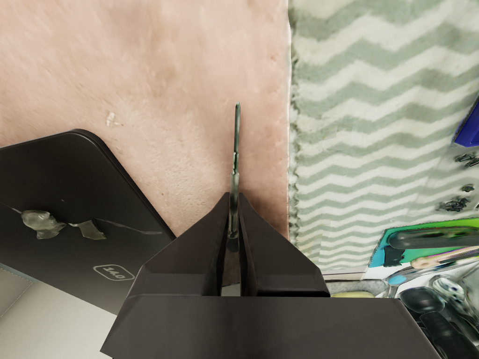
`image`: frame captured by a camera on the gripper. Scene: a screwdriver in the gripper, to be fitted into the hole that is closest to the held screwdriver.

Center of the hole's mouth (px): (234,244)
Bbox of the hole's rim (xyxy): [226, 237, 242, 252]
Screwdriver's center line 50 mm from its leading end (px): (234,185)
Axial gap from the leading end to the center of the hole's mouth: 2 mm
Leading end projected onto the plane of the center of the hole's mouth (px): (232,236)
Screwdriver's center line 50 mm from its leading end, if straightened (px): (223,189)

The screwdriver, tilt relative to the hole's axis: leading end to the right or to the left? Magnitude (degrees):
Left, 9 degrees

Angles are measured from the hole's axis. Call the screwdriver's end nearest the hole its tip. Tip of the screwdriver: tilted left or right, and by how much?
Left by 9°

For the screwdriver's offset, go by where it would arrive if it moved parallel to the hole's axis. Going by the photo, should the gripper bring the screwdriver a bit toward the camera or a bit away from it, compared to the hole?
A bit toward the camera, 8 mm.

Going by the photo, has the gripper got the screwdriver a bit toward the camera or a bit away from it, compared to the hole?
A bit away from the camera, 8 mm.

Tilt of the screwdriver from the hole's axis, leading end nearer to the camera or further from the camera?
Nearer

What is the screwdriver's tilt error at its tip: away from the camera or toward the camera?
The tip is off by 4° toward the camera.
